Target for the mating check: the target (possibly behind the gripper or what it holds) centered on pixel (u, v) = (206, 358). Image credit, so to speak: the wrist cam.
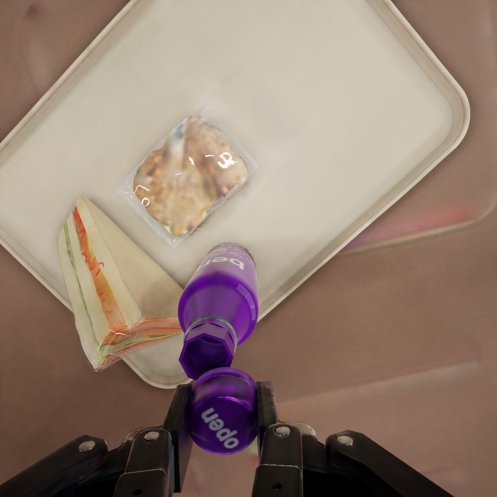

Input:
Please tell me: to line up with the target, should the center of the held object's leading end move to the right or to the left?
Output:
left
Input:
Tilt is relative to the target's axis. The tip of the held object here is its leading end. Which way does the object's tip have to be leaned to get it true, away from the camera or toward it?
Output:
Away
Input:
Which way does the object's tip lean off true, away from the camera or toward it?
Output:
Toward
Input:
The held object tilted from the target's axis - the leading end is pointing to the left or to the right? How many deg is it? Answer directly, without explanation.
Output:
2° left
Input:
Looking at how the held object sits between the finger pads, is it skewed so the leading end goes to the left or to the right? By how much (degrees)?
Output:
1° right
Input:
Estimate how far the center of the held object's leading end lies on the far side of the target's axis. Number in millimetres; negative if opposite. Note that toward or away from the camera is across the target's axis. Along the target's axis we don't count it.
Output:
11.5
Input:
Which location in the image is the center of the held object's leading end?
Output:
(225, 397)
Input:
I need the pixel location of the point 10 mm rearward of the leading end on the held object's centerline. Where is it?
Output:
(224, 413)
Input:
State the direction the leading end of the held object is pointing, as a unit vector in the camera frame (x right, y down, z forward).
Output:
[-0.01, -0.26, 0.96]
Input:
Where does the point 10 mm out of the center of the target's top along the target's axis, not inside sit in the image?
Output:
(203, 369)
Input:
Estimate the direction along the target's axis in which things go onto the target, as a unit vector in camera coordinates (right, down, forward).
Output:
[0.01, -0.17, 0.99]
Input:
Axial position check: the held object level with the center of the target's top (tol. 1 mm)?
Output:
no
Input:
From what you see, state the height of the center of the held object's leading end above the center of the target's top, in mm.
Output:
8.2
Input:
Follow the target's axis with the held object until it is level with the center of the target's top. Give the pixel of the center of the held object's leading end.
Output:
(226, 386)
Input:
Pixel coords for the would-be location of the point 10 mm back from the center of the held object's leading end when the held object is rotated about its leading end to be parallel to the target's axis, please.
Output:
(223, 411)
